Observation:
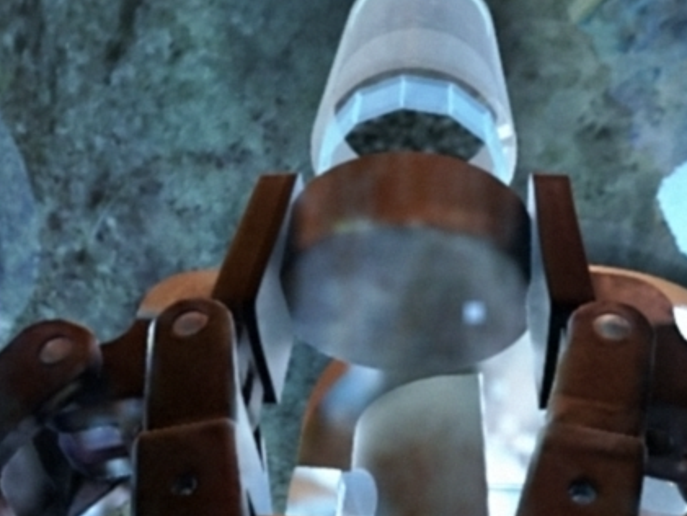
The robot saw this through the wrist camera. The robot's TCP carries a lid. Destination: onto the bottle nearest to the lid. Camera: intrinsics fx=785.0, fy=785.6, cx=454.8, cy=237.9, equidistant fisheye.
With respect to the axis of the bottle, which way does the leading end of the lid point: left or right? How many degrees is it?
0 degrees
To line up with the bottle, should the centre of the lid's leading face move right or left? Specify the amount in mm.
0 mm
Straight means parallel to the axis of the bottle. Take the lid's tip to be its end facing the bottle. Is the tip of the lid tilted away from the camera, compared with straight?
No
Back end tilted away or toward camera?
away
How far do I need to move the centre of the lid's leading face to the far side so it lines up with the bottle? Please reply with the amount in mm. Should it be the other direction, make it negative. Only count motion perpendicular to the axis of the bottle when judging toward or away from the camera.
0
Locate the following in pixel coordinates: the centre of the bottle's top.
[411, 190]
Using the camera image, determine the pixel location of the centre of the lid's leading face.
[410, 236]
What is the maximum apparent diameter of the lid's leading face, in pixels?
245
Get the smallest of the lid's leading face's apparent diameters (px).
157
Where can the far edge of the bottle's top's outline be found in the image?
[407, 268]
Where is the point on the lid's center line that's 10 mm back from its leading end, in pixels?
[407, 283]
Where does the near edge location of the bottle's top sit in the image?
[416, 101]
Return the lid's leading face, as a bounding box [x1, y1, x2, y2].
[287, 148, 533, 305]
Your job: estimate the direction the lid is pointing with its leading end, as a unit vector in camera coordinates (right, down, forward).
[0.00, -0.78, 0.63]
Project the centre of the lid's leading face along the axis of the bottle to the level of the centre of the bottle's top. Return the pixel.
[412, 191]
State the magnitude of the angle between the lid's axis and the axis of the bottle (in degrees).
17
